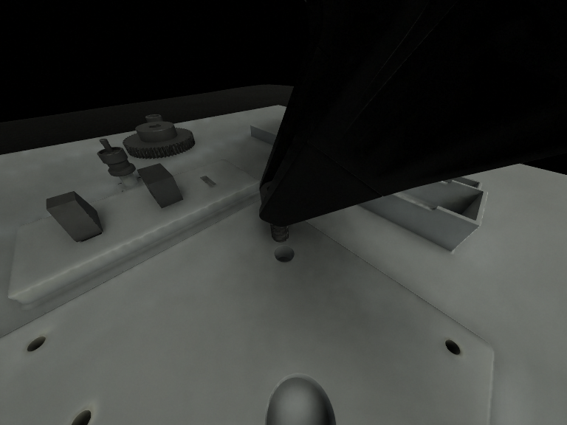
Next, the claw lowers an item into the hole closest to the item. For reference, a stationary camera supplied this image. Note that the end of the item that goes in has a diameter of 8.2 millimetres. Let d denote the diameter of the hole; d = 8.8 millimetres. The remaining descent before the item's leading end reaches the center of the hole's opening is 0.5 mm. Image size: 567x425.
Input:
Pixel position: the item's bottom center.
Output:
[280, 236]
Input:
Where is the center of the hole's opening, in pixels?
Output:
[284, 253]
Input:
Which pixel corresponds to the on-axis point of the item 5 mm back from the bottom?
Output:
[279, 229]
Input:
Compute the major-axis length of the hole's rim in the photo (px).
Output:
20
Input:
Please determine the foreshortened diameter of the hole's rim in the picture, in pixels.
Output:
16
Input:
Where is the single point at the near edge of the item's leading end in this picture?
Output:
[279, 243]
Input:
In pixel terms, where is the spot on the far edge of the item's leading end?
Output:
[280, 230]
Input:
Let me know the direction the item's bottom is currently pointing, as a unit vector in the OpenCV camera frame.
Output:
[0.04, 0.75, 0.66]
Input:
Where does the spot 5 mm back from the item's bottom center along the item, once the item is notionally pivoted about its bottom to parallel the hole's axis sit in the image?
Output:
[280, 229]
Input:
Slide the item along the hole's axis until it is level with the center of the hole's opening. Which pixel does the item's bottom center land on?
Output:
[280, 236]
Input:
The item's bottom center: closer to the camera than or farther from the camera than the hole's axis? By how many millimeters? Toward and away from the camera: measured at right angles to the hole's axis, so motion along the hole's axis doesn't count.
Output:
9 mm farther
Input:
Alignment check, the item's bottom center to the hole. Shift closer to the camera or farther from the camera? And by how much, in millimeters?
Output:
9 mm closer
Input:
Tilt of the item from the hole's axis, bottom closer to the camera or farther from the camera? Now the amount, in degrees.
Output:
0°
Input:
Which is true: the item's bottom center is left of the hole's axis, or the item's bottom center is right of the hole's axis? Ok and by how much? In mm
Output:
2 mm left
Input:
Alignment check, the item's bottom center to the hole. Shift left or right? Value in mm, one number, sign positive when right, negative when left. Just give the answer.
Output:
2
